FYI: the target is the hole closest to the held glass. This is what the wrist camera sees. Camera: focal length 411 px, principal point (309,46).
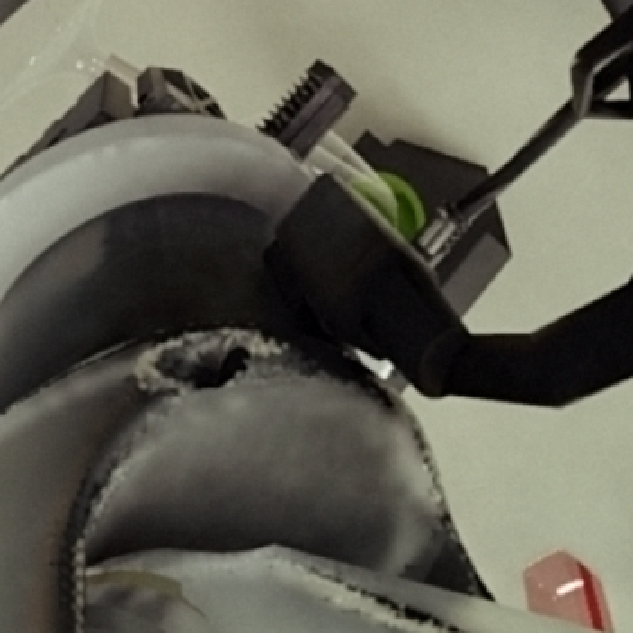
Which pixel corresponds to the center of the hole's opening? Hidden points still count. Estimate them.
(365,233)
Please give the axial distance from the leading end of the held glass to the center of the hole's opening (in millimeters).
9 mm
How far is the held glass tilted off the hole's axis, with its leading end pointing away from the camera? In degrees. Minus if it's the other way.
-10.1
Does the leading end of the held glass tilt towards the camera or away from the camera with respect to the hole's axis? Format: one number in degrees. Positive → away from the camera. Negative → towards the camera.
-10.1
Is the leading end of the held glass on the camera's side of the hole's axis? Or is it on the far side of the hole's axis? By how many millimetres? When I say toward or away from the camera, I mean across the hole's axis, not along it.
far side, 1 mm
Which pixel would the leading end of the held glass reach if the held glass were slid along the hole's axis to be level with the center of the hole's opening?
(364,233)
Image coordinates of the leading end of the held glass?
(356,227)
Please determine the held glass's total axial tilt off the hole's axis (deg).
10.1°
